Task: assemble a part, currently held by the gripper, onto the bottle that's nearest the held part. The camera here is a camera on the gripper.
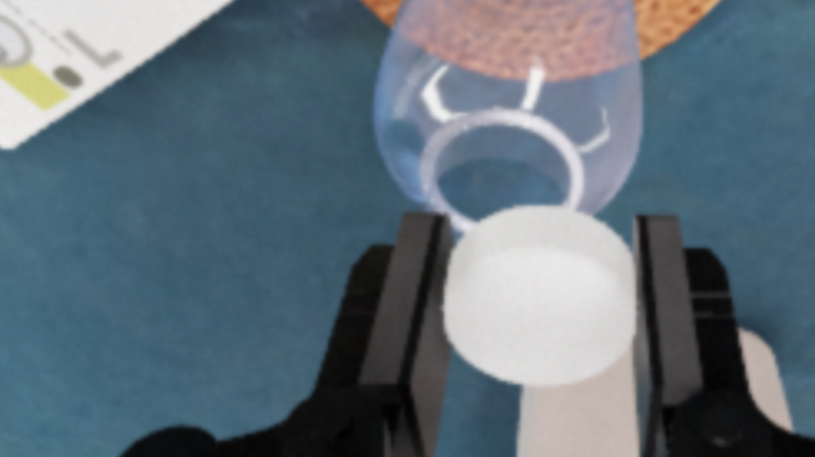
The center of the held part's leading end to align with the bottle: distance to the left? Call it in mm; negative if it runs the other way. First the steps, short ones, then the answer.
Leading end at (542, 279), bottle at (502, 181)
Gap along the axis ≈ 22.7 mm
Pushed straight on, it lands at (546, 194)
Its miss has a component of 45.0 px to the right
Scale that way ≈ 5.39 px/mm
Offset = 45.0 / 5.39 = 8.3 mm
=> 8.3
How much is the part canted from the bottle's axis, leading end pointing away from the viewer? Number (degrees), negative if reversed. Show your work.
Leading end at (542, 279)
10 mm back along its center line: (540, 321)
If it were straight, that would be at (540, 323)
The difference has a component of 1.8 px toward the viewer
At about 4.22 px/mm, that's 1.8 / 4.22 = 0.4 mm
Its back end leans asin(0.4 / 10) = 2° that way, so its leading end points away from the viewer
=> 2
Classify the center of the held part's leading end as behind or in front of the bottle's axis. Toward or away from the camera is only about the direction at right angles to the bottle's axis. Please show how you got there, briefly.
Leading end at (542, 279), bottle at (502, 181)
Gap along the axis ≈ 22.7 mm
Pushed straight on, it lands at (546, 194)
Its miss has a component of 8.3 px away from the viewer
Scale that way ≈ 4.22 px/mm
Offset = 8.3 / 4.22 = 2.0 mm
=> Behind
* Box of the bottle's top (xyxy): [417, 110, 585, 243]
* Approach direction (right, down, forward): [0.00, -0.71, 0.70]
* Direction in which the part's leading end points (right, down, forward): [0.00, -0.68, 0.73]
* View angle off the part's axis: 43°
